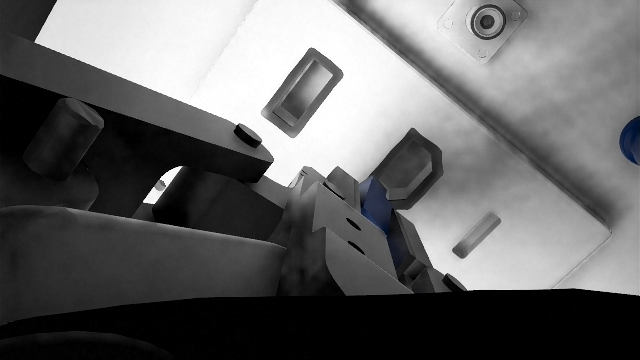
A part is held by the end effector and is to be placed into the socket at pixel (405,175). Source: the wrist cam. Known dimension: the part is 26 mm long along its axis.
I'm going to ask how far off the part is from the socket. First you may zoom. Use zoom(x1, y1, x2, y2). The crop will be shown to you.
zoom(210, 100, 460, 350)
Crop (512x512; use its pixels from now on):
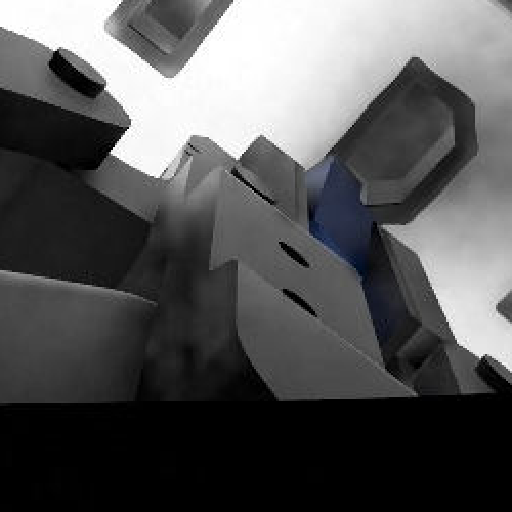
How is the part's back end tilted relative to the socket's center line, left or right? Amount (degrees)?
2° left
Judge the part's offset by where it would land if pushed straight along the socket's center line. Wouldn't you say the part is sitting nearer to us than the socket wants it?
No
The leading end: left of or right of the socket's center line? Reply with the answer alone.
Left
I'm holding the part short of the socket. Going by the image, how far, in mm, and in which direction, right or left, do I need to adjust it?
11.5 mm, right
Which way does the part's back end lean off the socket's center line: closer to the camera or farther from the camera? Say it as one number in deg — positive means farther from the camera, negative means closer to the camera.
7
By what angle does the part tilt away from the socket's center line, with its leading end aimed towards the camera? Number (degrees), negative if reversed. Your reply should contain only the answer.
7
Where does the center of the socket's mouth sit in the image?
[399, 154]
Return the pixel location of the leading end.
[306, 203]
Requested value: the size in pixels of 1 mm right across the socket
7.3
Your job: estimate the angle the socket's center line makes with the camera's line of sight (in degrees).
17
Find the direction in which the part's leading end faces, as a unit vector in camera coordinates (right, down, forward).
[0.20, -0.40, 0.89]
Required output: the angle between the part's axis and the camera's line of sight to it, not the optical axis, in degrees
27
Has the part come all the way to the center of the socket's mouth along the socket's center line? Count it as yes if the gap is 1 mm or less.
No
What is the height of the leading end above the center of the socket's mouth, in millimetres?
5.7
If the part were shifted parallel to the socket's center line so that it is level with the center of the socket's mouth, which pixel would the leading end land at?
[309, 190]
